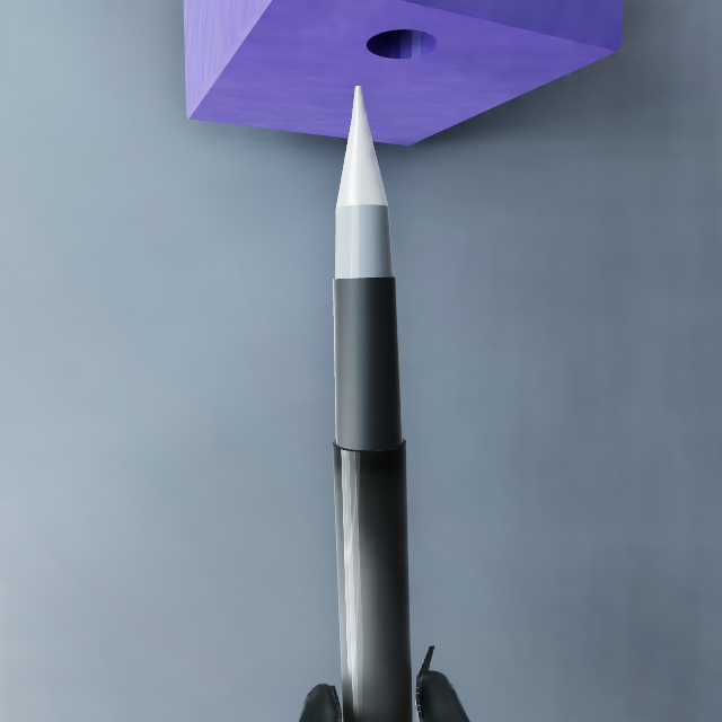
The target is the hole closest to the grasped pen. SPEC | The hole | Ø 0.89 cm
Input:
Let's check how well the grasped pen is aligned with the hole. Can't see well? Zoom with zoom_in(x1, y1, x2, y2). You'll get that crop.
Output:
zoom_in(210, 0, 560, 350)
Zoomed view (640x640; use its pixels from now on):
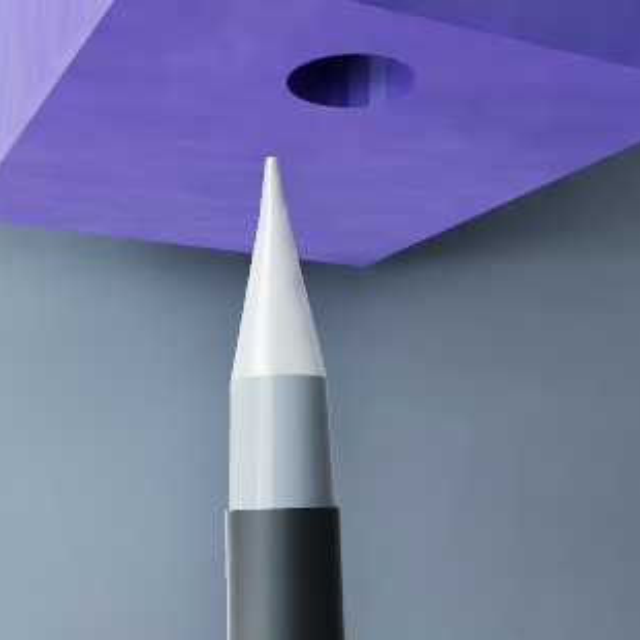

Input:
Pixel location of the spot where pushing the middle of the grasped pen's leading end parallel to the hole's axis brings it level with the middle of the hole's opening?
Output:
(271, 83)

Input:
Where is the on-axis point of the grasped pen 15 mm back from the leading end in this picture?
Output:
(278, 380)

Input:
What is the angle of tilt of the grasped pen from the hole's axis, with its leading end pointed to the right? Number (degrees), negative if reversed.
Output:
-1.6

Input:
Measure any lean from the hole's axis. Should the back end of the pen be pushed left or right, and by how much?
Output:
Left, 1.6°

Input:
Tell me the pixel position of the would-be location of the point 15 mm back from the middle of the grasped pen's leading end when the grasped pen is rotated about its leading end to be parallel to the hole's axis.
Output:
(272, 380)

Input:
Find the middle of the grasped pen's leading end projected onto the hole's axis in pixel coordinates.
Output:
(351, 158)

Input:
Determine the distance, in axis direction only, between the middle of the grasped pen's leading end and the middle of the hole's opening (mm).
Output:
5.0 mm

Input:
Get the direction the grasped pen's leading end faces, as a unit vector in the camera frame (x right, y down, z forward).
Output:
[-0.03, -0.99, -0.12]

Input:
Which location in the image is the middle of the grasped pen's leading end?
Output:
(272, 159)

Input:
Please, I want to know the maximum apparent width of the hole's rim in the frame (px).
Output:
130 px

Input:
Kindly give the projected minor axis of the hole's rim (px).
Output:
53 px

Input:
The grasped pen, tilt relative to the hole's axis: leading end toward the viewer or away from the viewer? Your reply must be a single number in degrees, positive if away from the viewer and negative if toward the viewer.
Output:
-1.4

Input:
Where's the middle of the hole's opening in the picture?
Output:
(351, 82)

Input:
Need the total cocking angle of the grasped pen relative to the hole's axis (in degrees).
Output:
2.2°
